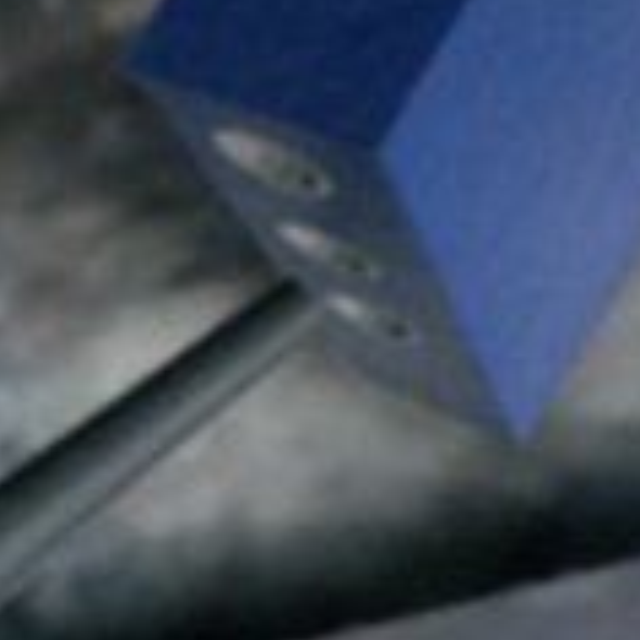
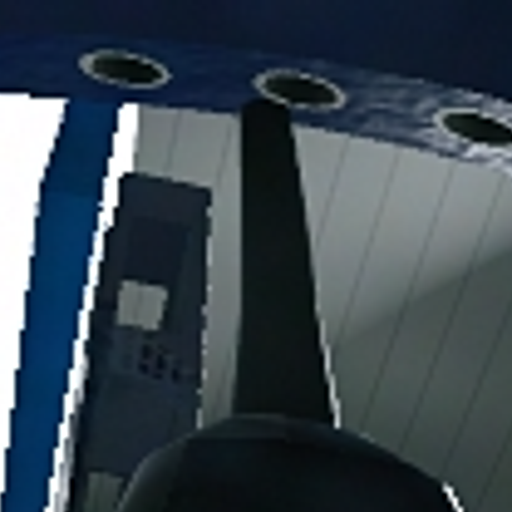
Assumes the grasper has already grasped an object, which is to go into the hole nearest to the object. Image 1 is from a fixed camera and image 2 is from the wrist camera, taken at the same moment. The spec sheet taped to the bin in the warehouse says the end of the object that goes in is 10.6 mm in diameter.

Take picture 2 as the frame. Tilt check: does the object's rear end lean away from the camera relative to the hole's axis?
No
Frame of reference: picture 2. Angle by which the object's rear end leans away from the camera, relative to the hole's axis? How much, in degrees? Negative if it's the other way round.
-20
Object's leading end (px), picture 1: (306, 300)
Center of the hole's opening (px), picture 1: (327, 250)
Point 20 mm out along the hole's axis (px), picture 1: (241, 395)
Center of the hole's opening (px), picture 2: (300, 90)
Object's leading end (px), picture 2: (264, 113)
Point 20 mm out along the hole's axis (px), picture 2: (279, 197)
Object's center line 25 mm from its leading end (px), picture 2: (274, 232)
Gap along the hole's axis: 5.6 mm
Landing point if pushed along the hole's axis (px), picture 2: (270, 84)
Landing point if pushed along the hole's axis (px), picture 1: (330, 261)
